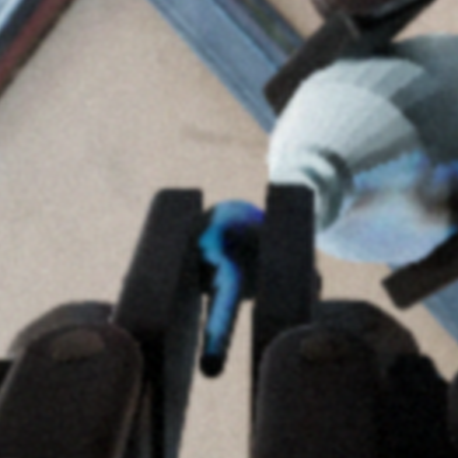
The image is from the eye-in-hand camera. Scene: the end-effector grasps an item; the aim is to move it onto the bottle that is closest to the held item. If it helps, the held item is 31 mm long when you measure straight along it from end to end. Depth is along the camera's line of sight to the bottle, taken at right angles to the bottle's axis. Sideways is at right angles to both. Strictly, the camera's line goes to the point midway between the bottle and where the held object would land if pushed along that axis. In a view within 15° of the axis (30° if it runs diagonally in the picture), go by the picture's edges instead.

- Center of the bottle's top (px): (292, 199)
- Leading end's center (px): (234, 246)
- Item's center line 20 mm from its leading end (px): (218, 313)
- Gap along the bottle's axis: 18 mm
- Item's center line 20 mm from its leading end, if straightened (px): (155, 289)
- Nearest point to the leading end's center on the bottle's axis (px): (236, 228)
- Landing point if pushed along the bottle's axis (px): (290, 215)
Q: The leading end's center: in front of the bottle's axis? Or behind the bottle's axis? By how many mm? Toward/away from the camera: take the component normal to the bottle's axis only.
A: Behind, 2 mm
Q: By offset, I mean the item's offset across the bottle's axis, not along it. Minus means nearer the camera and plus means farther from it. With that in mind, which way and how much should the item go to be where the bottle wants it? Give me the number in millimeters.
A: -2 mm
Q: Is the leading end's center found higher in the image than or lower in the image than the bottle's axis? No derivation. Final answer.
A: Lower
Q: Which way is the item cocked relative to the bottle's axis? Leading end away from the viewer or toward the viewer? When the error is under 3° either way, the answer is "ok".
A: Away
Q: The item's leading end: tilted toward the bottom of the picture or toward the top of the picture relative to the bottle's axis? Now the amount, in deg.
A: Up, 18°
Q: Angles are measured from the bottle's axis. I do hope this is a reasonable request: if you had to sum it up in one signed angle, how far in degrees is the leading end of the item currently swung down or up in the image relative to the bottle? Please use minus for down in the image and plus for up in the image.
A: +18°
